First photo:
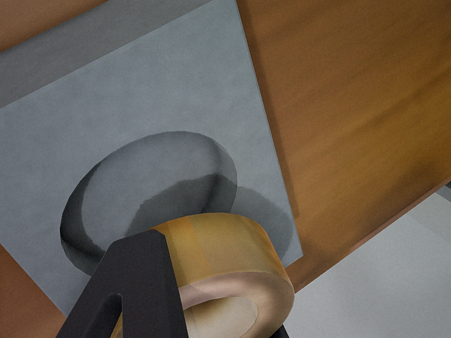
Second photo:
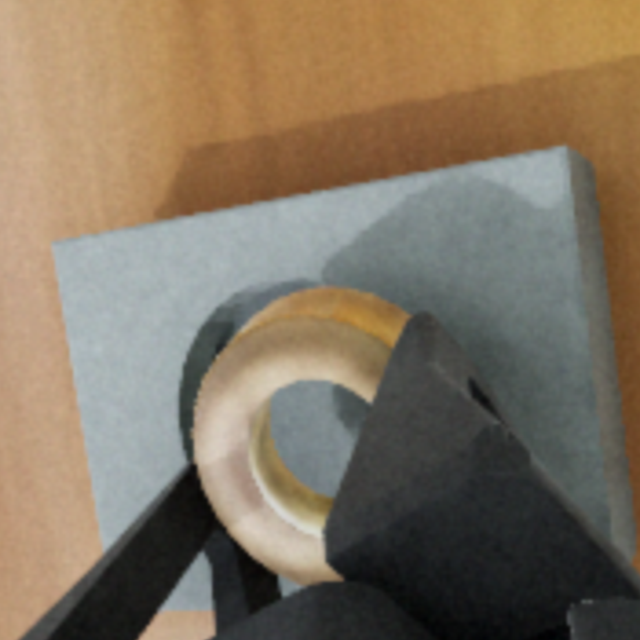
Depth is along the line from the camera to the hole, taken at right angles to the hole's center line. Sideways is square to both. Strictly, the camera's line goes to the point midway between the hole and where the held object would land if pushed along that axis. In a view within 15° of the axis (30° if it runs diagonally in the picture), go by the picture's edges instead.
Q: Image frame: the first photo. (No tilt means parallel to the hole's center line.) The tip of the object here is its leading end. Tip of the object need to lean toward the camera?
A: No
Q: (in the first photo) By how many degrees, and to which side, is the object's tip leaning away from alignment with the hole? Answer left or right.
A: 15 degrees, right
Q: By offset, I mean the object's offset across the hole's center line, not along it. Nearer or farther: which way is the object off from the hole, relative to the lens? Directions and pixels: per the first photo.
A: Farther
